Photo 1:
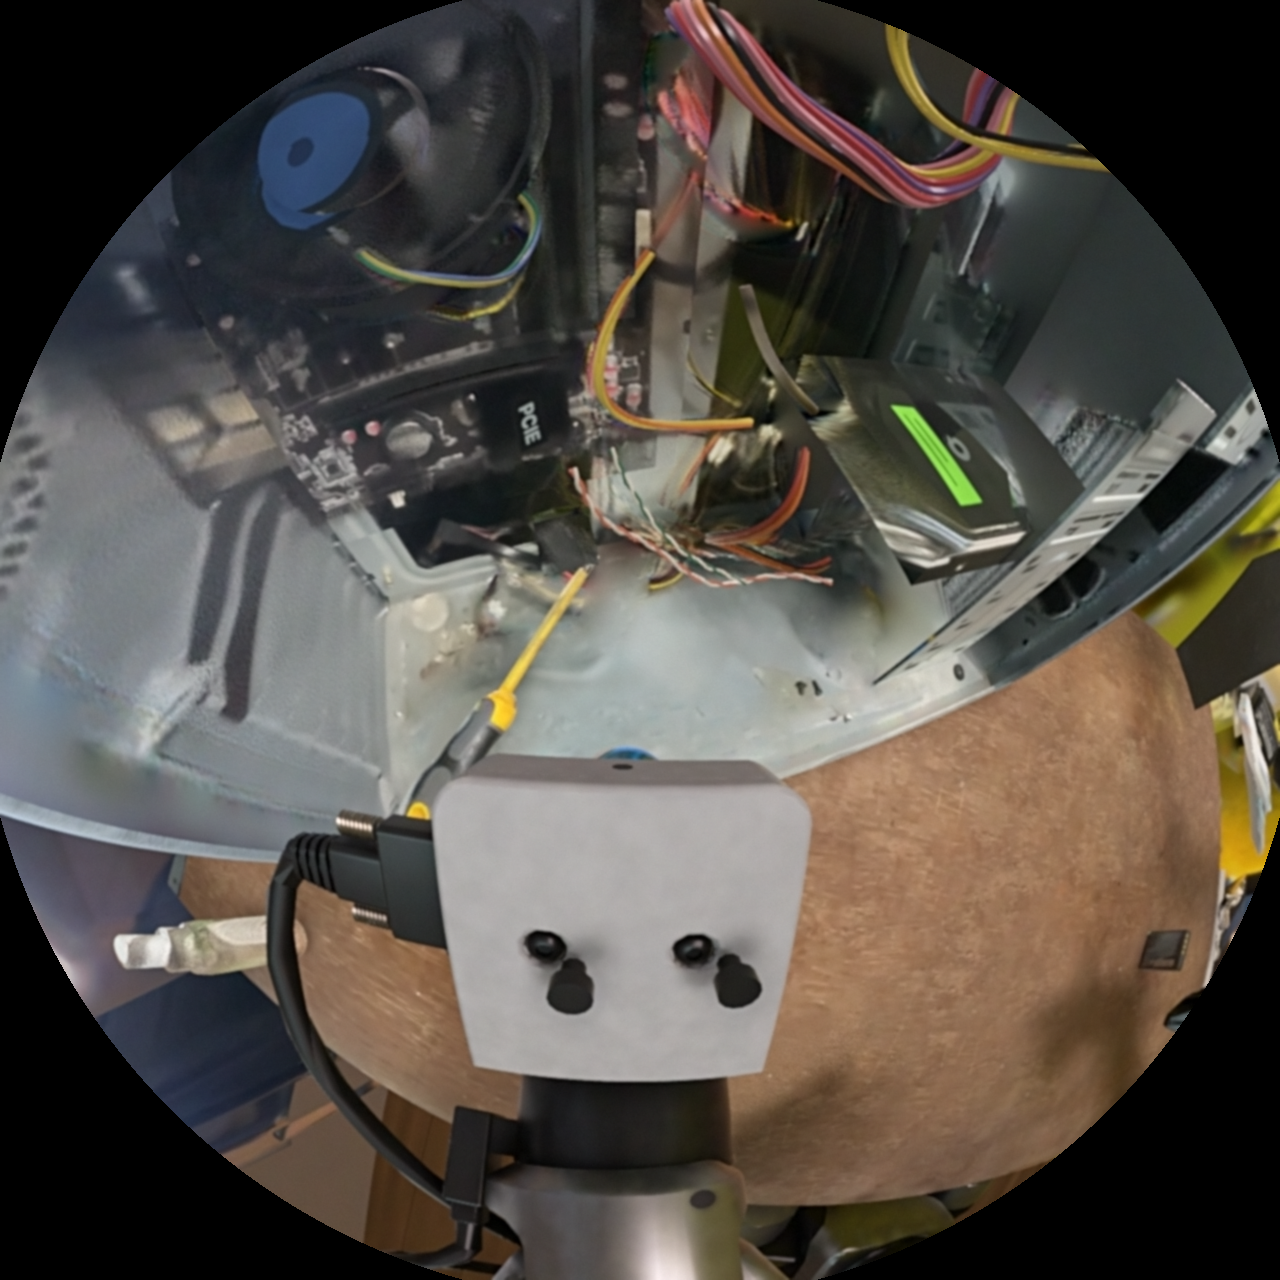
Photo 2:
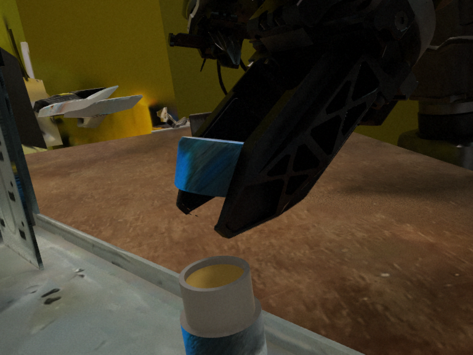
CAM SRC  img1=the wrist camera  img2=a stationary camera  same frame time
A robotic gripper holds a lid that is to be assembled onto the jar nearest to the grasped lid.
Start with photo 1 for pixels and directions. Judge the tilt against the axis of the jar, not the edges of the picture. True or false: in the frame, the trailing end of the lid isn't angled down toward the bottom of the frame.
False
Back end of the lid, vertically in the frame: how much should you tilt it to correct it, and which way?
16°, up
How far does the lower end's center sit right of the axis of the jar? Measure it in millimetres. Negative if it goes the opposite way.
5
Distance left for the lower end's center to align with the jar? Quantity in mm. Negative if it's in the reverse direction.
5
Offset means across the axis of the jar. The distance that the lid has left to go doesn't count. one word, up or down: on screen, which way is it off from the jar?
down
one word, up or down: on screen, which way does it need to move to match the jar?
up
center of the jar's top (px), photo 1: x=615, y=776
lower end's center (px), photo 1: x=627, y=790
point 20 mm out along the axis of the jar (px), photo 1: x=613, y=770
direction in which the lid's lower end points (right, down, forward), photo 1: [-0.04, 0.15, 0.99]
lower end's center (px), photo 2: x=218, y=190
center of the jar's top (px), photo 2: x=214, y=272
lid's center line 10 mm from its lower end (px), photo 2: x=220, y=163
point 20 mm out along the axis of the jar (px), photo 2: x=206, y=222
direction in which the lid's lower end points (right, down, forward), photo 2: [-0.11, 0.99, 0.11]
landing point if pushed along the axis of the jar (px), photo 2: x=228, y=259
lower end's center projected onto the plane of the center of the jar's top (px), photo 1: x=627, y=797
